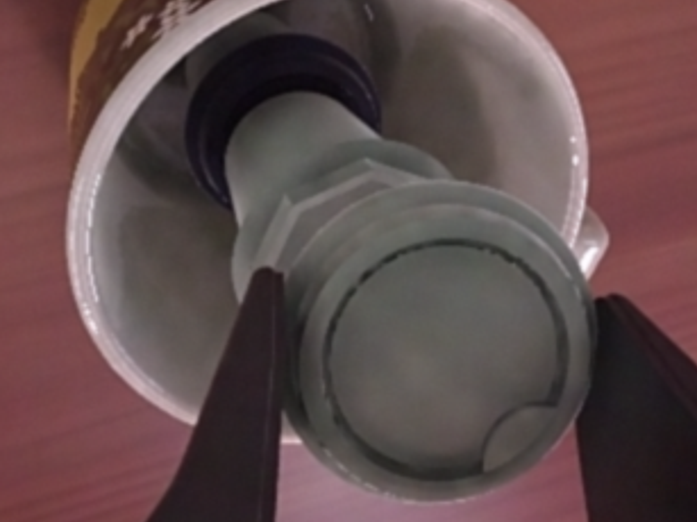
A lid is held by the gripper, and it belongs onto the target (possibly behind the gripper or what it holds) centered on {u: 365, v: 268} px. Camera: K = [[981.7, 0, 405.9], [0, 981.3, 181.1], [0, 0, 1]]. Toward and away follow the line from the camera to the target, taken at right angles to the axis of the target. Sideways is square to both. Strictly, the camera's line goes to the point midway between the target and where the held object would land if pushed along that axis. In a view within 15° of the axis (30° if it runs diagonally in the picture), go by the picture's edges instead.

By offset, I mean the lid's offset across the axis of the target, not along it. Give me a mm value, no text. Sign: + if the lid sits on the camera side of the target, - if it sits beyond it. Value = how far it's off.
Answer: 8
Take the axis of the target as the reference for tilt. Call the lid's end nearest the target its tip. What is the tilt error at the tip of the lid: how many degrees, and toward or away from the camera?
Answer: 21.6° away from the camera
